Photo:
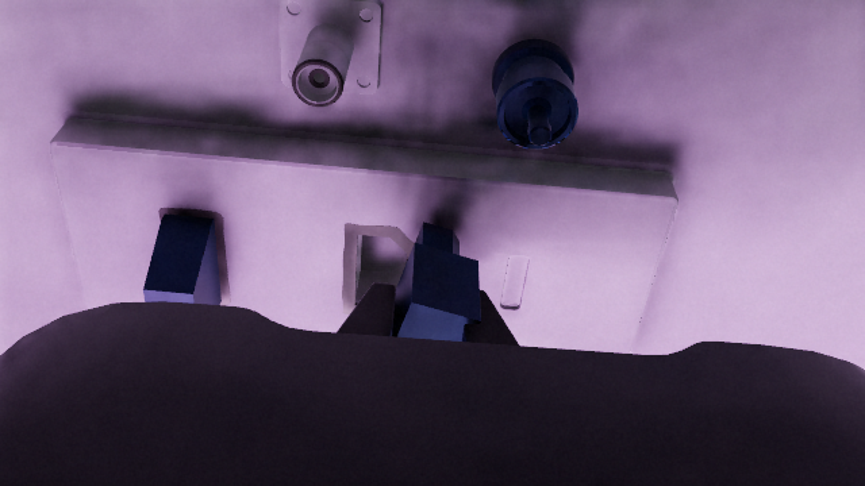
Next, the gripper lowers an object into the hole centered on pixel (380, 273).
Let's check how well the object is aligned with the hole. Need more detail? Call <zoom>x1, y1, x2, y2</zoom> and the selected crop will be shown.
<zoom>310, 120, 540, 350</zoom>
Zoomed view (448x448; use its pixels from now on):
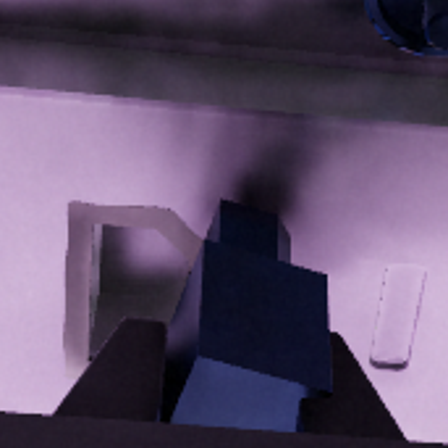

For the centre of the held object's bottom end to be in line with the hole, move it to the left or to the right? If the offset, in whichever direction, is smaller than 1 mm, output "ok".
left

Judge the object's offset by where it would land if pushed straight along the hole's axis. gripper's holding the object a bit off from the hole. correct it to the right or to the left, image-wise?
to the left

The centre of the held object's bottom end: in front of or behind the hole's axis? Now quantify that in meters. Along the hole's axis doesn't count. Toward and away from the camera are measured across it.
0.0062 m in front

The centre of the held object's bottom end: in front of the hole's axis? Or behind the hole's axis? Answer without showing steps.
in front
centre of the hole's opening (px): (137, 299)
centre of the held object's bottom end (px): (232, 273)
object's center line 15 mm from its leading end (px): (228, 371)
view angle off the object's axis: 38°
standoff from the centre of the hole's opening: 0.0020 m
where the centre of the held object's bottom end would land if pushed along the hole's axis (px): (233, 260)
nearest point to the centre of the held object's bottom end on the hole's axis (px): (136, 311)
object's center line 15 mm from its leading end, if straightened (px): (226, 373)
